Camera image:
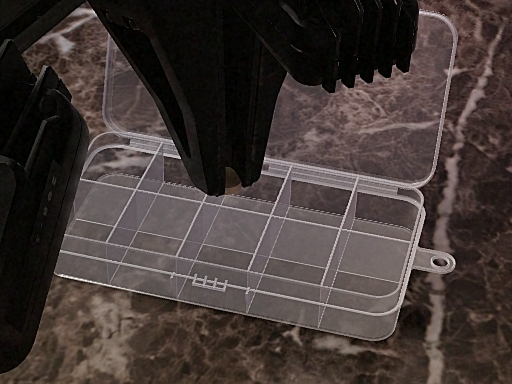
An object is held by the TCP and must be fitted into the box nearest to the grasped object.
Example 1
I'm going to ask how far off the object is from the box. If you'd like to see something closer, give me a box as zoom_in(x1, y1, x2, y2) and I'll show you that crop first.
zoom_in(180, 110, 370, 300)
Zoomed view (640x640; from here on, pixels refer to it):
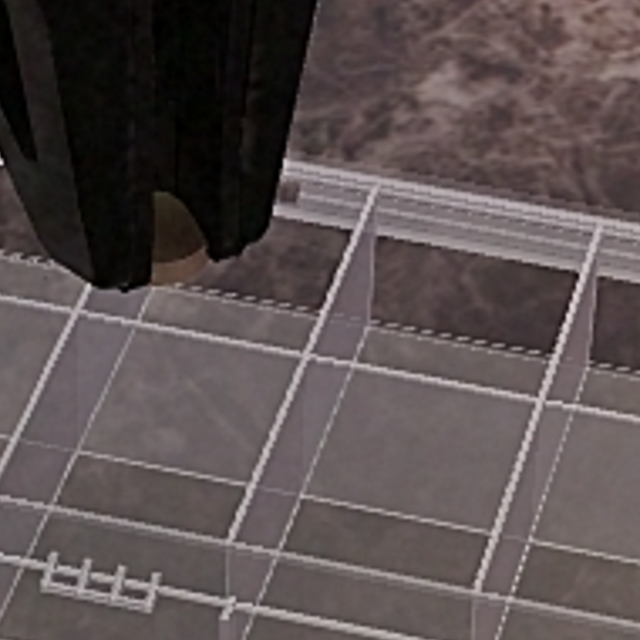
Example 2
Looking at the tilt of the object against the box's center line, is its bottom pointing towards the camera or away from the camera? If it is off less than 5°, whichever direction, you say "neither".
neither
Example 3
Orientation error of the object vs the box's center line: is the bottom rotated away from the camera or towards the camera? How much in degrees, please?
towards, 1°
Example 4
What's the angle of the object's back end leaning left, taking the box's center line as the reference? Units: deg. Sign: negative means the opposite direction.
0
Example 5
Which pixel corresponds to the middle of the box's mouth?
[150, 424]
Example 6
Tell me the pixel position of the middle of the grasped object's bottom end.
[150, 261]
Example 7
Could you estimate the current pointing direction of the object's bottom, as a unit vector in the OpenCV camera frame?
[-0.02, 0.79, 0.61]
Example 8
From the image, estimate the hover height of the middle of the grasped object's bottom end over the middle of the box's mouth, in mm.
21.3 mm
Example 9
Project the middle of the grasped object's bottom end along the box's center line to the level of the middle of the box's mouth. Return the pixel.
[148, 426]
